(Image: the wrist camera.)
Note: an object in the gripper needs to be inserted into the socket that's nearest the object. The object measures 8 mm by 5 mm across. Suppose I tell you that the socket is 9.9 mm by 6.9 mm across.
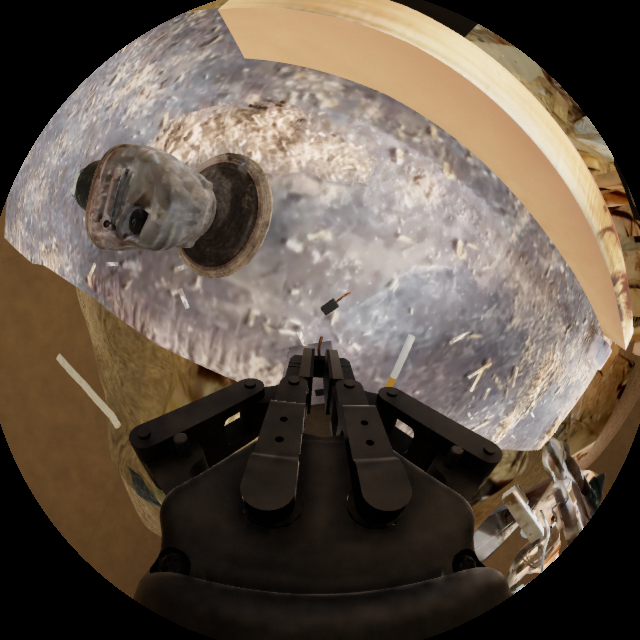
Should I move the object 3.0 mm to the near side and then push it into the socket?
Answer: No. Tilt the object's tail end 15° left and 5° to the far side, pivoting on its leading end. Then make that move, and push it straight in.
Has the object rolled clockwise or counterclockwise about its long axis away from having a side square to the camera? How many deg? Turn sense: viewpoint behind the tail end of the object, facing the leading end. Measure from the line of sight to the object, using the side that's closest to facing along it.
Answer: Hard to tell from this view: somewhere between 15° clockwise and 16° counterclockwise. A closer look or another angle would help.
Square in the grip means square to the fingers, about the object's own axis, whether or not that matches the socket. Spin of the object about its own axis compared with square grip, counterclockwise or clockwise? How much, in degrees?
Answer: Unclear from this view: probably between 17° clockwise and 14° counterclockwise. A closer look or another angle would help.
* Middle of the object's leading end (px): (317, 375)
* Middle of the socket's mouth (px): (321, 392)
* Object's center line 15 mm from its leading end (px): (319, 356)
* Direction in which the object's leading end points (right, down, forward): [-0.08, 0.90, 0.43]
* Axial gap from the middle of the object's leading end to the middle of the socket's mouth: 12.1 mm
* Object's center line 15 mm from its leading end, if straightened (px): (313, 356)
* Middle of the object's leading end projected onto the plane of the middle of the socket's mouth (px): (321, 389)
